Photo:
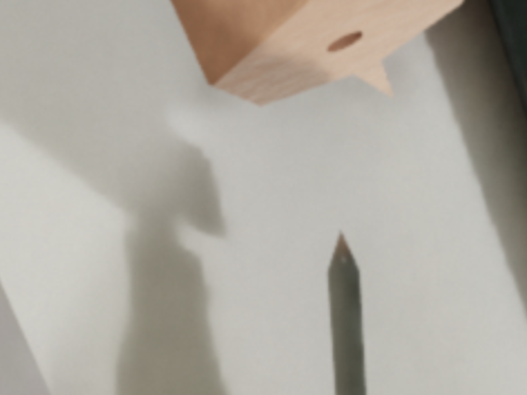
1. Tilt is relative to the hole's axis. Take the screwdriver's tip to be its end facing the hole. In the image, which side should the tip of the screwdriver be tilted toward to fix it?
Left

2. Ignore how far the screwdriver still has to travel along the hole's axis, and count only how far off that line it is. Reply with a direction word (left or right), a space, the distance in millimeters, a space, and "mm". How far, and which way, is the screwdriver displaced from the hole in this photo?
left 12 mm

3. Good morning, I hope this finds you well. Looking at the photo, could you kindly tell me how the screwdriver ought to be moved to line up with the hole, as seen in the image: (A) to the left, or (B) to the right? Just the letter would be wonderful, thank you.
B

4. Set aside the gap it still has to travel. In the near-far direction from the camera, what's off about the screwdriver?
It's too near the camera.

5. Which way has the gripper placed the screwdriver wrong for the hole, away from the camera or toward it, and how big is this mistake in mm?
Toward the camera, 4 mm.

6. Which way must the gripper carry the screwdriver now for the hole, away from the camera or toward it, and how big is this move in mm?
Away from the camera, 4 mm.
